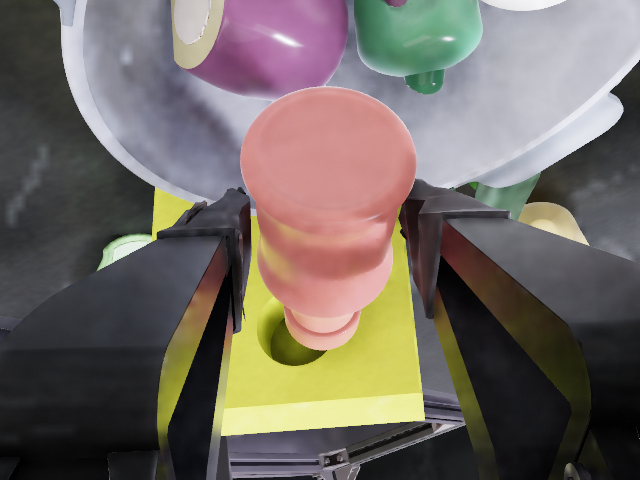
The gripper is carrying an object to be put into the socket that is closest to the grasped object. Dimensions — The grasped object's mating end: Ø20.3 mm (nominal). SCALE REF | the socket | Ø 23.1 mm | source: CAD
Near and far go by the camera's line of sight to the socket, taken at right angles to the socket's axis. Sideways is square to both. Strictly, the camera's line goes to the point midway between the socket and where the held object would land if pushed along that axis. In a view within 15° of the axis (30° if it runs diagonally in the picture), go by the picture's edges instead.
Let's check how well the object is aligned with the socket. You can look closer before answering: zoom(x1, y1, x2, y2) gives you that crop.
zoom(180, 150, 440, 410)
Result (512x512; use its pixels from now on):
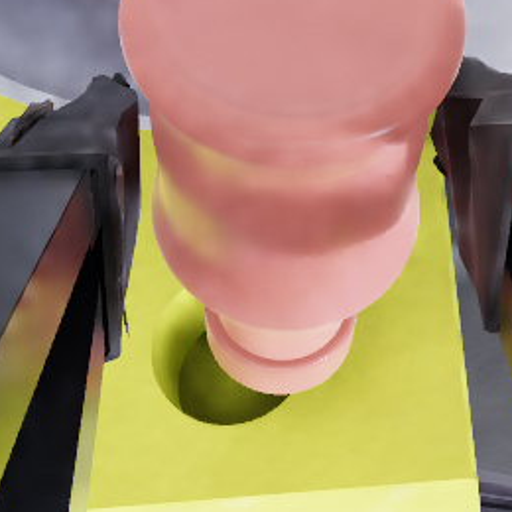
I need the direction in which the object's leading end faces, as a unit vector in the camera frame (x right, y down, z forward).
[-0.01, 0.50, 0.87]
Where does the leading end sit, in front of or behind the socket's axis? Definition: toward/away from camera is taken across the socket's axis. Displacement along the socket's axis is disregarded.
In front
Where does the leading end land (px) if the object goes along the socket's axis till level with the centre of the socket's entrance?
[287, 344]
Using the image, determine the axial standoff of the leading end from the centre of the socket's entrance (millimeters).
7.0 mm
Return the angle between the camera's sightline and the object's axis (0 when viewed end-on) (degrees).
23 degrees
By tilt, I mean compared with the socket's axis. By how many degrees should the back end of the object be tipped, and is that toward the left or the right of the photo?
11°, toward the left.
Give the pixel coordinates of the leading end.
[279, 328]
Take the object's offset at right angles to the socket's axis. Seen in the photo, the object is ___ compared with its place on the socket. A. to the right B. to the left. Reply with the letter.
A
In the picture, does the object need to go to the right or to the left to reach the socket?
It needs to go to the left.
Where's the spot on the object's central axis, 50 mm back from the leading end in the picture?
[287, 140]
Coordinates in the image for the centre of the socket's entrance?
[229, 346]
